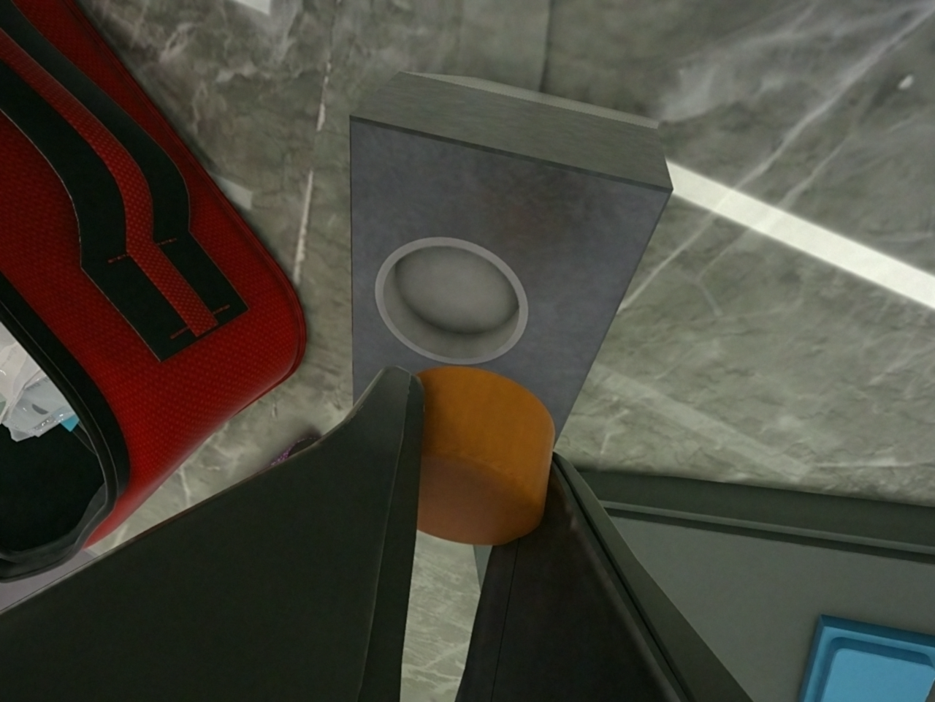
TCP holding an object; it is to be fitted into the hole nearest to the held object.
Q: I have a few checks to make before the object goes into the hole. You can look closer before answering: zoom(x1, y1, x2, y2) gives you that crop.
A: zoom(260, 150, 680, 570)
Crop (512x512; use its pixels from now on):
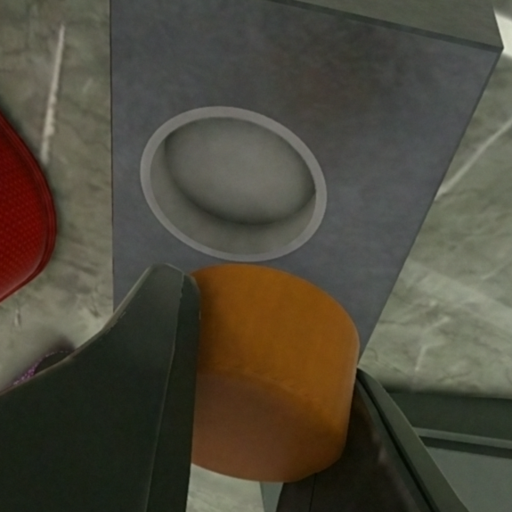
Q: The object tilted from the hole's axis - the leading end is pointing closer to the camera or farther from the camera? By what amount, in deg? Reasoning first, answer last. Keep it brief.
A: If it were straight, the object would be seen about 51° from end-on
It's seen about 54° from end-on
Its tail end leans 54 - 51 = 3° farther from the camera, so its leading end points closer to the camera
Final answer: 3° closer
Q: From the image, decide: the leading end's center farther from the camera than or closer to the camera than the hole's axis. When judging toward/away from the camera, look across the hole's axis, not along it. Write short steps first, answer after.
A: Leading end at (258,334), hole at (231,191)
Gap along the axis ≈ 32.5 mm
Pushed straight in, it lands at (290,196)
Its miss has a component of 12.2 px closer to the camera
Scale that way ≈ 4.33 px/mm
Offset = 12.2 / 4.33 = 2.8 mm
Final answer: closer
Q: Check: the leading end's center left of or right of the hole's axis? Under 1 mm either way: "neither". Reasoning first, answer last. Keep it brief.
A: Leading end at (258,334), hole at (231,191)
Gap along the axis ≈ 32.5 mm
Pushed straight in, it lands at (290,196)
Its miss has a component of 58.1 px right
Scale that way ≈ 5.49 px/mm
Offset = 58.1 / 5.49 = 10.6 mm
Final answer: right
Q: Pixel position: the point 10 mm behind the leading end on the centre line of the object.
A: (242,395)
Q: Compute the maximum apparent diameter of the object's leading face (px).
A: 200
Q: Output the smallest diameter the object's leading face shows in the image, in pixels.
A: 120
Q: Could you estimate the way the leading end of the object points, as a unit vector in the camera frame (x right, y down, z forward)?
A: [0.22, -0.68, 0.69]
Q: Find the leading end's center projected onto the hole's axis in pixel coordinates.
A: (184,325)
